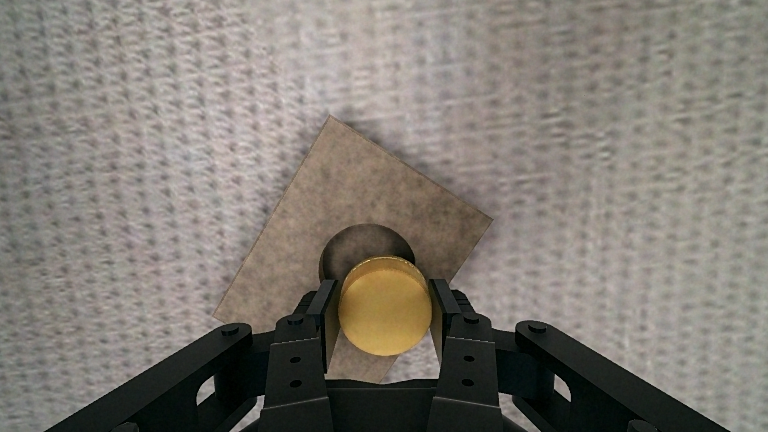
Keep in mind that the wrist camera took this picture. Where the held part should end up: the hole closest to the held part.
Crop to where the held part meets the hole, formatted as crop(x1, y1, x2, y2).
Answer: crop(300, 180, 520, 400)
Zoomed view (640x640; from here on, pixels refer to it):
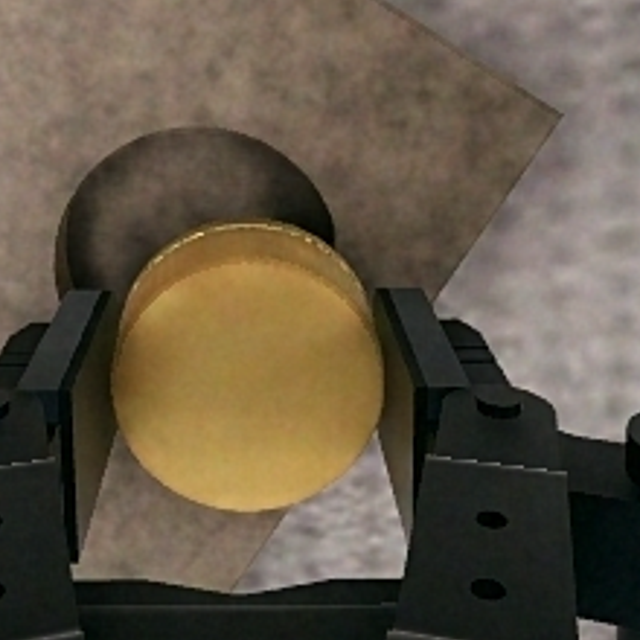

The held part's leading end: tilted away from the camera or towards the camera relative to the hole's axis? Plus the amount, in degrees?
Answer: 1 deg towards

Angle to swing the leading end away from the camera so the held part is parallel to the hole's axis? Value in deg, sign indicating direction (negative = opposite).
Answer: +1

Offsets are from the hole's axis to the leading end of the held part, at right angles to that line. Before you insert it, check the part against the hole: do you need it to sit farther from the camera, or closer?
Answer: Closer

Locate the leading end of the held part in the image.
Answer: (246, 338)

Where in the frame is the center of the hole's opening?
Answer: (197, 266)

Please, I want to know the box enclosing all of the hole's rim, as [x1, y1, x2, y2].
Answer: [53, 126, 340, 400]

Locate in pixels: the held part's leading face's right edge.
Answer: (372, 343)

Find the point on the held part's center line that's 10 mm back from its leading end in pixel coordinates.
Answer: (247, 366)

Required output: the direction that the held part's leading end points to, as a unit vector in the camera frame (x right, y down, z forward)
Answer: [-0.01, -0.19, 0.98]

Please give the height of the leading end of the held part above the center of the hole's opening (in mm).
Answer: 2.8

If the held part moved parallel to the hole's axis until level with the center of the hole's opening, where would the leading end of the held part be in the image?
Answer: (246, 331)

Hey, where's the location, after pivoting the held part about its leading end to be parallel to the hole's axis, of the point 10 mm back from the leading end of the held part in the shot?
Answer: (247, 365)

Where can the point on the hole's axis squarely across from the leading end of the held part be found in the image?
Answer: (196, 272)
